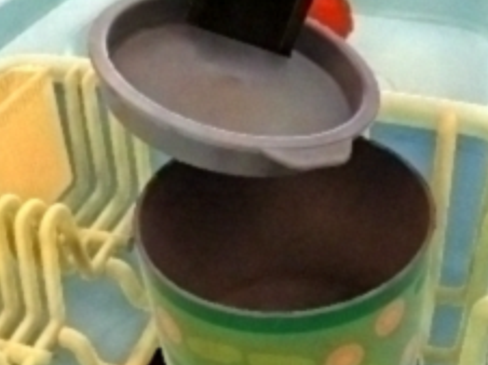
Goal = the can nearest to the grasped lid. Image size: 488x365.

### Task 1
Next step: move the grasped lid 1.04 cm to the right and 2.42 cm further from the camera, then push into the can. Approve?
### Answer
Not yet. That move goes the wrong way. Tilt the grasped lid's back end 17° to the left and 4° further from the camera, pivoting on its bottom. Move the grasped lid 1.04 cm to the right and 2.42 cm nearer to the camera. Then slide it straight in.
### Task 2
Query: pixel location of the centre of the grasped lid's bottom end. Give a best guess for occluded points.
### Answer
[227, 92]
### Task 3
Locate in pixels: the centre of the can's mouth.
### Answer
[283, 204]
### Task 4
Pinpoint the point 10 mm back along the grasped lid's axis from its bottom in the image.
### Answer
[238, 54]
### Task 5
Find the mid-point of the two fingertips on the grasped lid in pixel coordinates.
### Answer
[249, 33]
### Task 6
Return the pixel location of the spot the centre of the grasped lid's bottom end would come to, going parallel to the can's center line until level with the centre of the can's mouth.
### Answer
[232, 145]
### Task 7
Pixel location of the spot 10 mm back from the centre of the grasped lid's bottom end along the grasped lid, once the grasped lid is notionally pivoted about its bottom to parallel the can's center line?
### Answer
[225, 51]
